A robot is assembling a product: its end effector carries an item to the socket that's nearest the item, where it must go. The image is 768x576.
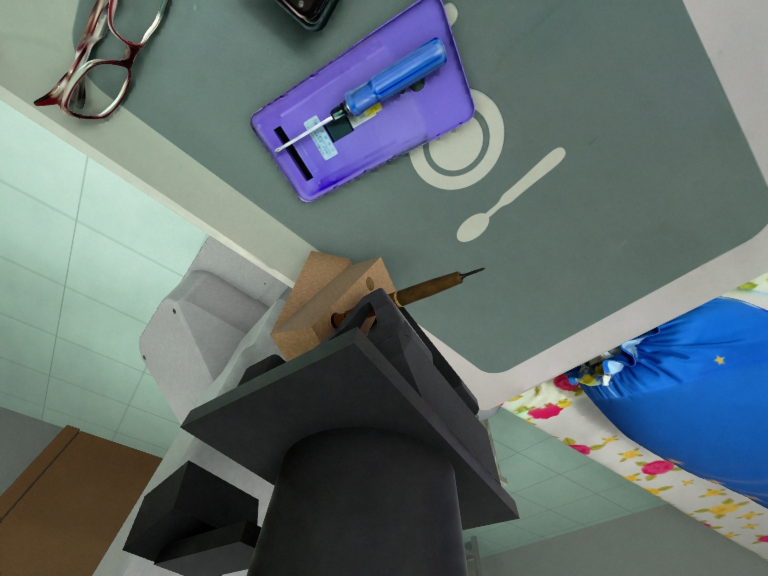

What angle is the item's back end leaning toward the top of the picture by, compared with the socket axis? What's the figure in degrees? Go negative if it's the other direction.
7

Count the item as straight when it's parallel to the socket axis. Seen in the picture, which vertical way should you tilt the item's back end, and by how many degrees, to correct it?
Down, 7°

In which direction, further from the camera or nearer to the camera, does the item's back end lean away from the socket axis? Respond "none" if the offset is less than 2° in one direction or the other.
none
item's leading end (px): [338, 320]
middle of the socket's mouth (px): [336, 320]
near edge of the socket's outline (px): [331, 321]
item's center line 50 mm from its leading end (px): [402, 297]
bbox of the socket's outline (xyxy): [330, 312, 342, 329]
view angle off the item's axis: 49°
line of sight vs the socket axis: 50°
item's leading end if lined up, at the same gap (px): [339, 320]
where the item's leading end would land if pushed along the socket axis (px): [335, 321]
